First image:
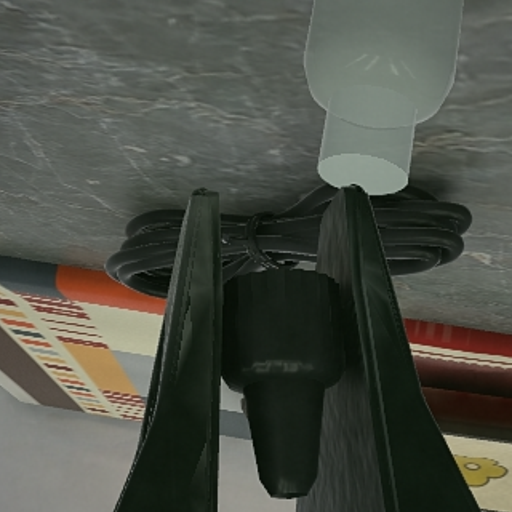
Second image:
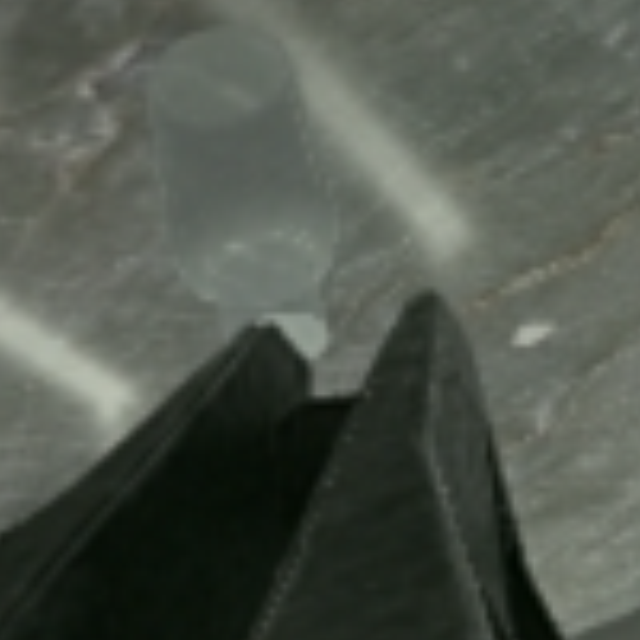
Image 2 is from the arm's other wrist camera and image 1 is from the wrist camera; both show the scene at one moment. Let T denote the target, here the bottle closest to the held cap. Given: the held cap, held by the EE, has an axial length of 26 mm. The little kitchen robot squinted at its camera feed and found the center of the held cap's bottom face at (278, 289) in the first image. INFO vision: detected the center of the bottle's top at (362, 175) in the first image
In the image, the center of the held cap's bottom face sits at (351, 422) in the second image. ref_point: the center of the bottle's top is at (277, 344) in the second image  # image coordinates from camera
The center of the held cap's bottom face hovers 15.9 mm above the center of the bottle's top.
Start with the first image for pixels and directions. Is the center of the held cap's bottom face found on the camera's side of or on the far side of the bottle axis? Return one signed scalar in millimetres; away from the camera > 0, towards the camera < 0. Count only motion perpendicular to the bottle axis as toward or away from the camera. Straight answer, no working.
3

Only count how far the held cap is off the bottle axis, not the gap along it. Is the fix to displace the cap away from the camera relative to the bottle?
No

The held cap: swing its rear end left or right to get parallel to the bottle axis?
left

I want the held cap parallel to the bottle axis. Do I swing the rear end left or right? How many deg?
12° left

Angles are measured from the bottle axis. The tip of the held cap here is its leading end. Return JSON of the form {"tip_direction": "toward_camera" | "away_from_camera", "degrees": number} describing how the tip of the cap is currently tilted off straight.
{"tip_direction": "away_from_camera", "degrees": 2}

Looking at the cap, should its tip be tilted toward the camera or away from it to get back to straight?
toward
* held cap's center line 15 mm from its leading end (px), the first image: (284, 407)
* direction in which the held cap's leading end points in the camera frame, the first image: [-0.06, -0.93, 0.36]
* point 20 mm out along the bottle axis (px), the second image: (311, 499)
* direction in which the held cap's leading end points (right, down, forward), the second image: [-0.05, -0.88, 0.47]
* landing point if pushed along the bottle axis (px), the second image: (321, 299)
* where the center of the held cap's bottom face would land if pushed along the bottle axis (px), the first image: (298, 176)

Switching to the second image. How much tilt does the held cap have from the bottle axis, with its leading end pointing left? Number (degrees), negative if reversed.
-10

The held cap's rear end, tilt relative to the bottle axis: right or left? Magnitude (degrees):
10° left
